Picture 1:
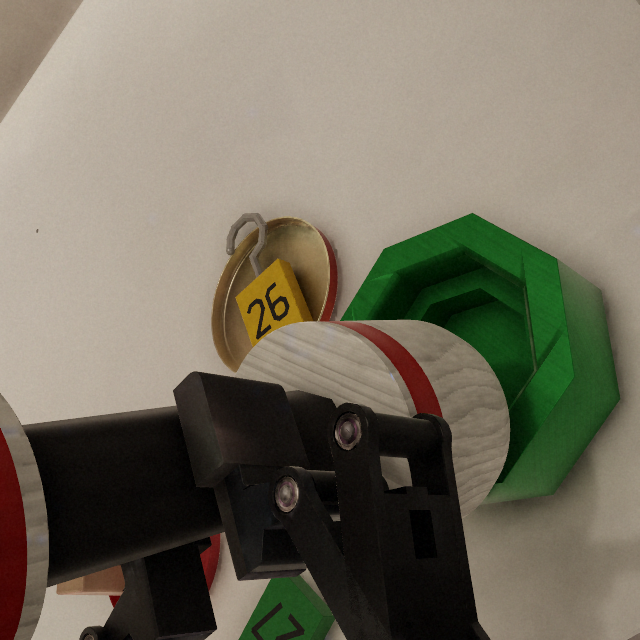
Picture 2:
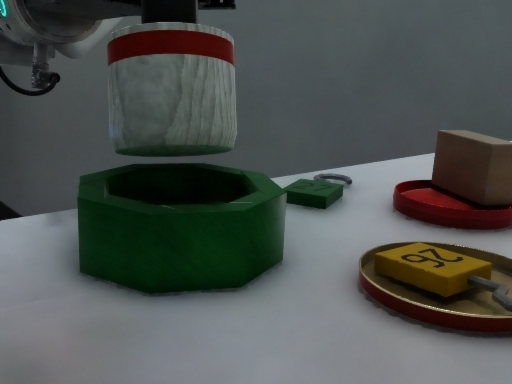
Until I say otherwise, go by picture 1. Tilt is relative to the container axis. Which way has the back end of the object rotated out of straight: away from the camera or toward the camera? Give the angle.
Toward the camera, 9°

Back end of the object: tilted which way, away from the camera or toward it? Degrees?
Toward the camera, 9°

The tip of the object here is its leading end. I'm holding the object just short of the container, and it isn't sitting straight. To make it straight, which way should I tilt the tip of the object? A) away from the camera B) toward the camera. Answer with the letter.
B

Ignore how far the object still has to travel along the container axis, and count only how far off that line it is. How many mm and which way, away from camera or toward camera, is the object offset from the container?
10 mm toward the camera.

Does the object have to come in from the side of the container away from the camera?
No

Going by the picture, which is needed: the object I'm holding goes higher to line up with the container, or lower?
higher

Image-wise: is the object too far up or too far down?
Too far down

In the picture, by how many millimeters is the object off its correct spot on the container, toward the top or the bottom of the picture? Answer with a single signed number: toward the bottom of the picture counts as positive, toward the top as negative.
+18 mm

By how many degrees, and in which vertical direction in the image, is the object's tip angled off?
14° up
